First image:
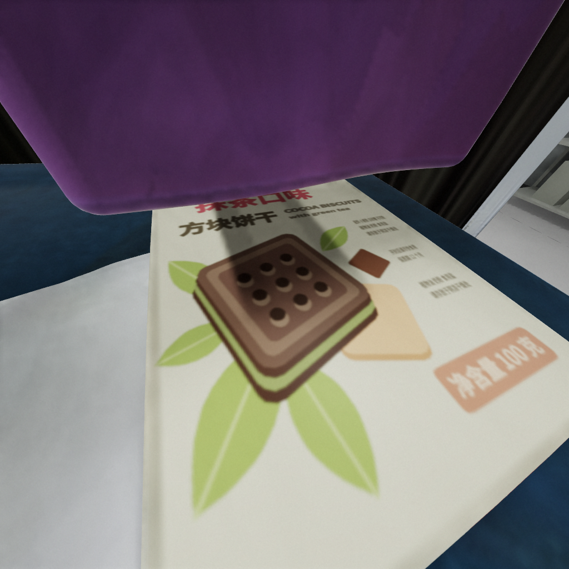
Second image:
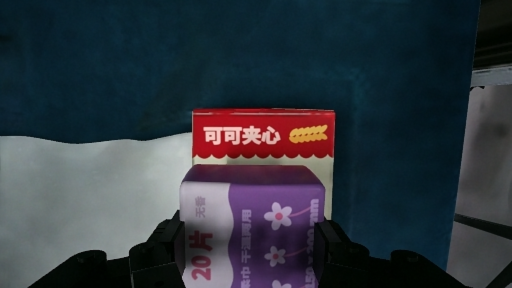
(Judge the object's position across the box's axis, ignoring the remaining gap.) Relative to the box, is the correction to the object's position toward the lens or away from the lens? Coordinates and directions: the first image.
Toward the lens
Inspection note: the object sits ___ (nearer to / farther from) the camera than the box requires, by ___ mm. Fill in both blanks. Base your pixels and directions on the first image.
Farther from, 2.0 mm
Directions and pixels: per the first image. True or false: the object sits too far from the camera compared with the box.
True
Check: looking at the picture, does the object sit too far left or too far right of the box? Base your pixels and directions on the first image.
Too far left
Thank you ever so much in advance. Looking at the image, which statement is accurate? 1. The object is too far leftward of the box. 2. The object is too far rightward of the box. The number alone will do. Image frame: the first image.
1
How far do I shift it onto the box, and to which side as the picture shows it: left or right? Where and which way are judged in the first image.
13.3 mm to the right
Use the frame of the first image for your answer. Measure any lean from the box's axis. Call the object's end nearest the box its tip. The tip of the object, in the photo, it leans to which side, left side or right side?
right
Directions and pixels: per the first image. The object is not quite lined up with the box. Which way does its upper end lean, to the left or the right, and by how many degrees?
To the left, 2°
